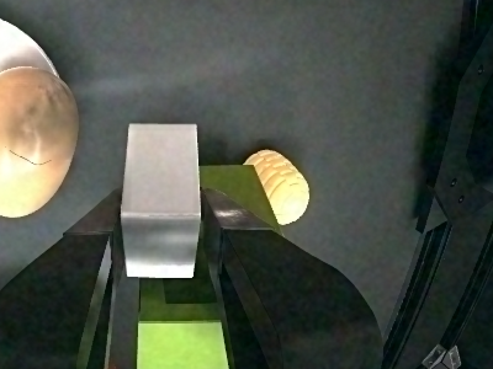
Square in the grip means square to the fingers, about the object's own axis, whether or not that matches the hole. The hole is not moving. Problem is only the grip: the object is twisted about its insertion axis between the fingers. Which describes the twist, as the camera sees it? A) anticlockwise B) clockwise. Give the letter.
B
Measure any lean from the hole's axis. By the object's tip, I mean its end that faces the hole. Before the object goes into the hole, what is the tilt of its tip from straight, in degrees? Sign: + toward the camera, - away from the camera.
-22°
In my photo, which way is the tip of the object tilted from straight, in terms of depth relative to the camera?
Away from the camera
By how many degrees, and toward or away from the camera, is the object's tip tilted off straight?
22 degrees, away from the camera.
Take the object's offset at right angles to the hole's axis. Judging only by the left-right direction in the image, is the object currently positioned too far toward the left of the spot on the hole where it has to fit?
Yes
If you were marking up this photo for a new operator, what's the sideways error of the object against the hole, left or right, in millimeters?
Left, 12.9 mm
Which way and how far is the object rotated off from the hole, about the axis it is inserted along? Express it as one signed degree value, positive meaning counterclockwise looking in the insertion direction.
-2°
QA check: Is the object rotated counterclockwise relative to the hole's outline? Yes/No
No
